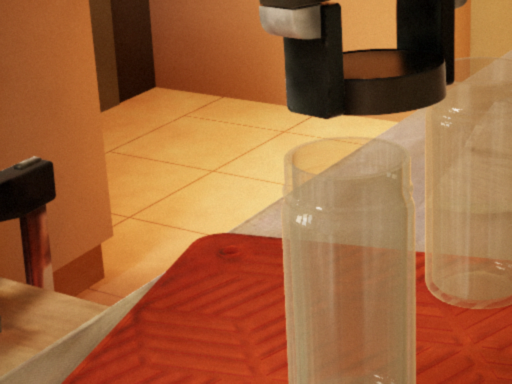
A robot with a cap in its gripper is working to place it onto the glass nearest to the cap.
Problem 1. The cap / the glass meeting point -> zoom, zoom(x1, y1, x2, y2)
zoom(232, 0, 512, 280)
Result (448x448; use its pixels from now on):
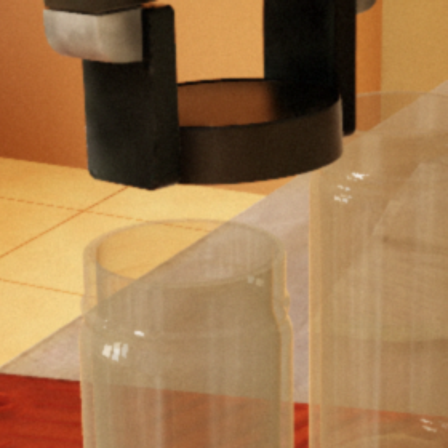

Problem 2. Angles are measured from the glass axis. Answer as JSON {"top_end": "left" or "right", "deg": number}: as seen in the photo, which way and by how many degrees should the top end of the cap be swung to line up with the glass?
{"top_end": "right", "deg": 2}

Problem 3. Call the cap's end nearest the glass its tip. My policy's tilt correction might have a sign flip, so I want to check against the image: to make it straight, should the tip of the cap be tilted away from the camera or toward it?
The tip should be tilted away from the camera.

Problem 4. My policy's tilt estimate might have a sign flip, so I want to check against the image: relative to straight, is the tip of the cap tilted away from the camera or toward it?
The tip is tilted toward the camera.
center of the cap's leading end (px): (225,156)
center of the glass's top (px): (183,251)
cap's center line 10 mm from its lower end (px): (222,111)
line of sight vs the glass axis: 70°
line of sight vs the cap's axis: 77°
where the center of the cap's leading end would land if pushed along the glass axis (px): (226,249)
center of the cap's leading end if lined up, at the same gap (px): (181,157)
